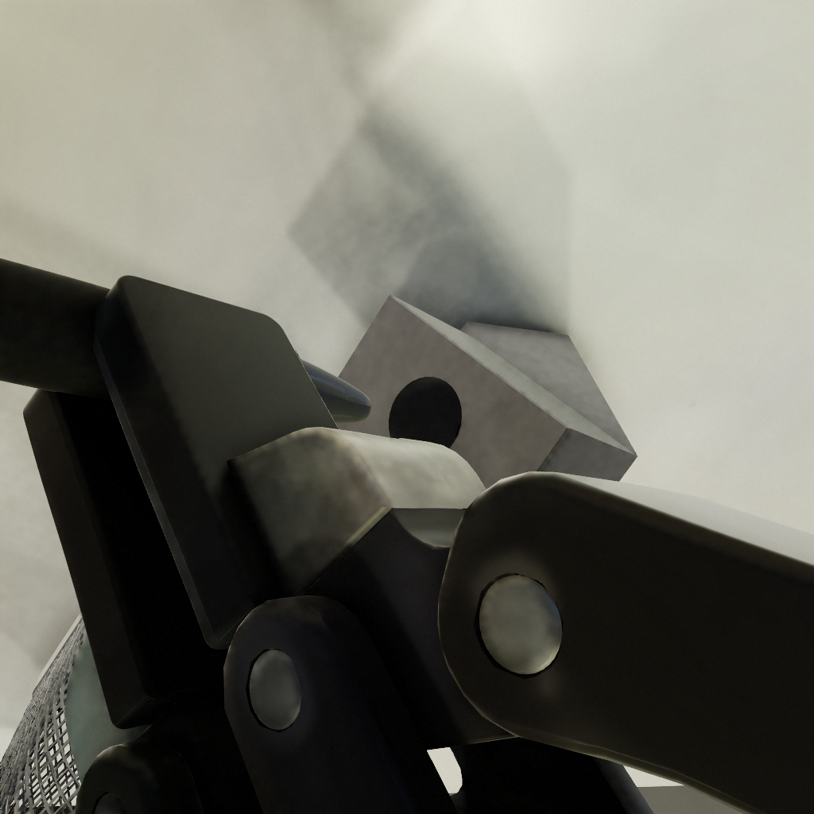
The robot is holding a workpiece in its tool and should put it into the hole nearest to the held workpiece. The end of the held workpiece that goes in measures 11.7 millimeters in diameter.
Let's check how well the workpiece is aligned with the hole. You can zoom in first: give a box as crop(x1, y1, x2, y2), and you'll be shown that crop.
crop(270, 220, 630, 580)
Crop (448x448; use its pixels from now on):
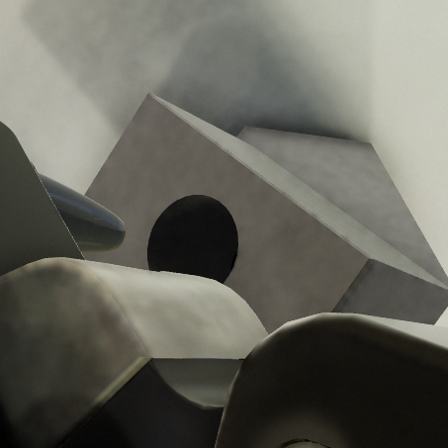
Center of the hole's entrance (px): (191, 247)
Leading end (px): (114, 234)
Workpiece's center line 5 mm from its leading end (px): (84, 226)
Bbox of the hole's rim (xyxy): [147, 194, 237, 301]
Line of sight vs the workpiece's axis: 44 degrees
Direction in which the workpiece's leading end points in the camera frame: [0.62, 0.18, 0.76]
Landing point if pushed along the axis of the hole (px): (249, 274)
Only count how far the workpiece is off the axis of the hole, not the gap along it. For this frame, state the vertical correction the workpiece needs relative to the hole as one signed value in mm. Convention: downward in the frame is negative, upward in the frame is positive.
+1.3 mm
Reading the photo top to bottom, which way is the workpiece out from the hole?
Toward the bottom
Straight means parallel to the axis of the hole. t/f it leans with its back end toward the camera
false
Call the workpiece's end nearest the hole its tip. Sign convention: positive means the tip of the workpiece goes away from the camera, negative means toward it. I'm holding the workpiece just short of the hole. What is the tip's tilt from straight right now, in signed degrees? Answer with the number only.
-4
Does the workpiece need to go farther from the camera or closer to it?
Farther from the camera, by 11.3 mm.
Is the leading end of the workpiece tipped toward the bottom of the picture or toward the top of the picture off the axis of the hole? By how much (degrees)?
Up, 2 degrees
